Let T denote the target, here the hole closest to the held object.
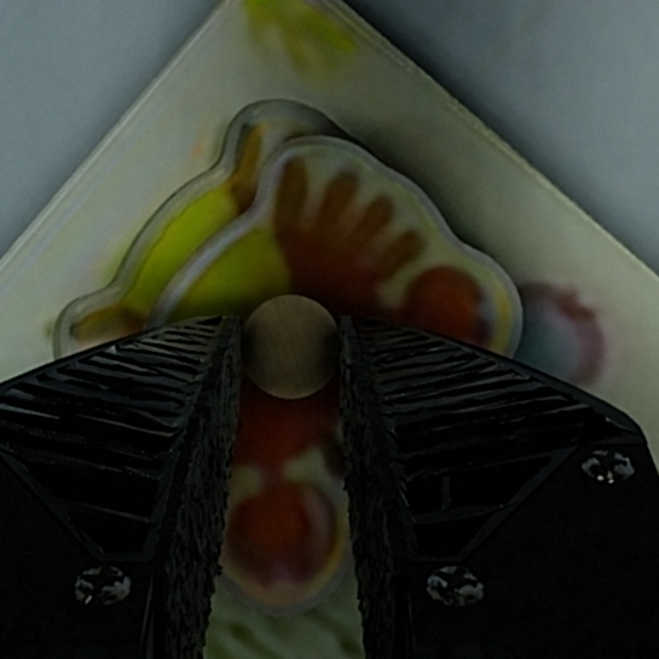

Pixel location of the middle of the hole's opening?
(255, 312)
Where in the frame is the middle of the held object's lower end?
(299, 367)
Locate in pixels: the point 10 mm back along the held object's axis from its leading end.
(299, 364)
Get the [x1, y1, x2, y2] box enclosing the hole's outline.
[54, 98, 460, 521]
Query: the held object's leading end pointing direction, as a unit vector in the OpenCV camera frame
[-0.01, 0.26, 0.96]
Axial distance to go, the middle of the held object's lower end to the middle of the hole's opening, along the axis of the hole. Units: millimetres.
Hard to tell when looking along the axis: probably 2 to 25 mm. A look from the side would help.
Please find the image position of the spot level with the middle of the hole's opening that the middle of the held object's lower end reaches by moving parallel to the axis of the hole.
(319, 345)
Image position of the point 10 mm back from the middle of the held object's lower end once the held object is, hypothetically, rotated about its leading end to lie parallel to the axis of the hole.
(286, 381)
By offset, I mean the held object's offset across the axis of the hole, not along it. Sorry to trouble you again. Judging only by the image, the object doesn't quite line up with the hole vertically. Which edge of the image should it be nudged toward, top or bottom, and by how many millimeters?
Top, 5 mm
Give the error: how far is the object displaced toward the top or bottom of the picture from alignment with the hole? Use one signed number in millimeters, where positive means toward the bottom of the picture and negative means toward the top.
+5 mm
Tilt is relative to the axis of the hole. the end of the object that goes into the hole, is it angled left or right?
left
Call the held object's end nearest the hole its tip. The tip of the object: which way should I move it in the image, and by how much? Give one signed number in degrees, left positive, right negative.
-10°
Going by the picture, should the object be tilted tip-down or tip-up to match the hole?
tip-up
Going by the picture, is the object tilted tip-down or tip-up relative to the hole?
tip-down
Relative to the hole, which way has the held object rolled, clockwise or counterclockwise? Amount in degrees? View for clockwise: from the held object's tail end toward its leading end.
Counterclockwise, 4°
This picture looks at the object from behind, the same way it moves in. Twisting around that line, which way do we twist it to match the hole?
Clockwise.
